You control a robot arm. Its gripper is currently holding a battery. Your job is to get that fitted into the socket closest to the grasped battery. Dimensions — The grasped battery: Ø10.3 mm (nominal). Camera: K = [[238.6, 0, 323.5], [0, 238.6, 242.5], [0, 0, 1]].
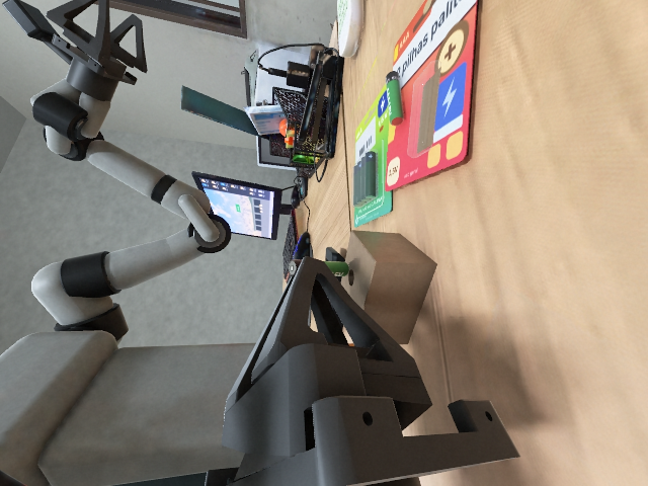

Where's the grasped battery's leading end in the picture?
[344, 269]
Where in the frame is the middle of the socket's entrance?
[351, 277]
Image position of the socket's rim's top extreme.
[351, 269]
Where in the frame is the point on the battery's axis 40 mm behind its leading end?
[297, 268]
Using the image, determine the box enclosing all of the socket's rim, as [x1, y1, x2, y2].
[348, 269, 354, 286]
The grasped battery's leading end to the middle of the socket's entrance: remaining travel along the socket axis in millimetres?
4.7 mm
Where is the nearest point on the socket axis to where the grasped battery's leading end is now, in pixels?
[344, 277]
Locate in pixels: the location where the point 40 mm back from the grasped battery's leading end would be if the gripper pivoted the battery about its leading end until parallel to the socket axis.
[288, 267]
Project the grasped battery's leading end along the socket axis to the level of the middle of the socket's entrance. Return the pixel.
[350, 269]
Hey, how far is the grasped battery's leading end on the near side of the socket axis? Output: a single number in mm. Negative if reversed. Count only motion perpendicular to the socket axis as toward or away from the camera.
-1.5
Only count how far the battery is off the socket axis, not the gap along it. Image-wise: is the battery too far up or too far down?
Too far up
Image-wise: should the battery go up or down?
Down
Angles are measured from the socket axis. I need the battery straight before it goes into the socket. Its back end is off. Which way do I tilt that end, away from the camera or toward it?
Away from the camera.
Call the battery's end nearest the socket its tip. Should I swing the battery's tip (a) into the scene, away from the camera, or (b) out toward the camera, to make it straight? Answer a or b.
b
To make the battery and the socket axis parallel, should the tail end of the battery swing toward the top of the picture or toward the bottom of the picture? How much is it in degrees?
Up, 0.8°
